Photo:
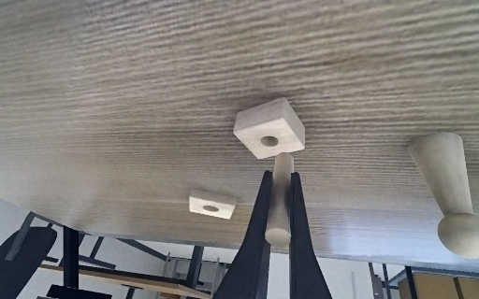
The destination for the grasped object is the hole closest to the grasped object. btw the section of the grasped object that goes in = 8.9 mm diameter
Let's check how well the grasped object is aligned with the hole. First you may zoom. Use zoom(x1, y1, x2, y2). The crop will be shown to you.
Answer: zoom(200, 100, 350, 250)
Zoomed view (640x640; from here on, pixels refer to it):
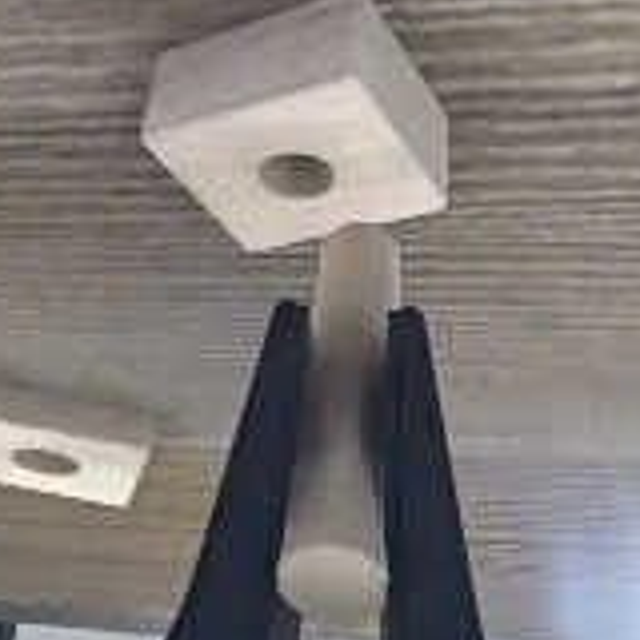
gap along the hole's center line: 13.7 mm
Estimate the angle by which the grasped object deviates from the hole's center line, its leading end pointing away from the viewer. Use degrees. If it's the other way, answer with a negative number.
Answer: 25
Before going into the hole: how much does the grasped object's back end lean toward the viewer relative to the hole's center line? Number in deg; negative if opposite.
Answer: 25
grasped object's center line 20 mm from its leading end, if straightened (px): (351, 409)
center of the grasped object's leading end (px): (360, 251)
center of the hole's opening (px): (295, 178)
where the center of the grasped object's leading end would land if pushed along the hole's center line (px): (365, 159)
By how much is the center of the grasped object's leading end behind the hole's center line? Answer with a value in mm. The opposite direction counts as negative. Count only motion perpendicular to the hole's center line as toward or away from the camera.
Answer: -5.2
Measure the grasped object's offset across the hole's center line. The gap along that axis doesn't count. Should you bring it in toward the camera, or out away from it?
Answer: Out away from it
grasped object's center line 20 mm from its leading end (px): (353, 358)
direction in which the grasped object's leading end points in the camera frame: [0.19, -0.51, 0.84]
